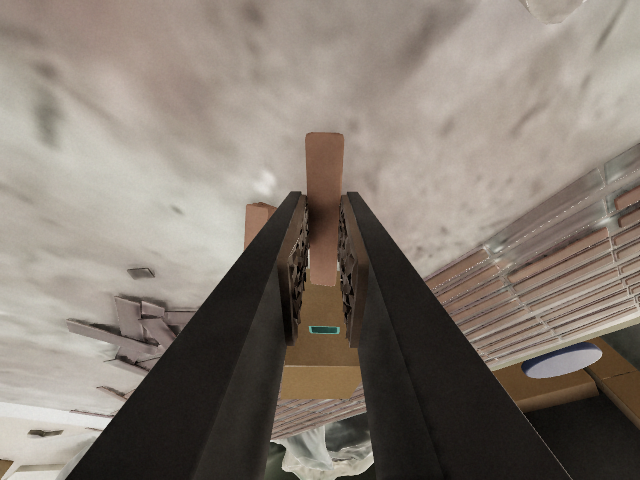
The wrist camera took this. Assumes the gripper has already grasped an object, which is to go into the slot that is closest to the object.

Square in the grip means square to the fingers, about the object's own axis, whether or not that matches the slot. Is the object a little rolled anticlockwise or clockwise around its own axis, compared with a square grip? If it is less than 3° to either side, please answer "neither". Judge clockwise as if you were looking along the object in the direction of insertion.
clockwise
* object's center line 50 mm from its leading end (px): (323, 182)
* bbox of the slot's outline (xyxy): [311, 326, 337, 333]

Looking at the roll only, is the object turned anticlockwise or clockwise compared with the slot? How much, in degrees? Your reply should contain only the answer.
clockwise, 13°

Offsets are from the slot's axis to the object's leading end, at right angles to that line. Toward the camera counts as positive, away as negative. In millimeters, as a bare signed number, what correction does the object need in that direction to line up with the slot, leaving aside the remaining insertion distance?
2.3
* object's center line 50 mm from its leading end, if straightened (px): (346, 186)
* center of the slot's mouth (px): (324, 329)
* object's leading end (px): (322, 285)
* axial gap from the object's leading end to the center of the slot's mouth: 31.7 mm
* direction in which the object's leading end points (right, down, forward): [0.00, 0.83, 0.56]
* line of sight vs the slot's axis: 32°

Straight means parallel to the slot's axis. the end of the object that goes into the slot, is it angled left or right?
right
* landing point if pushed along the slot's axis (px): (313, 322)
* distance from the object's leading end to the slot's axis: 7.2 mm
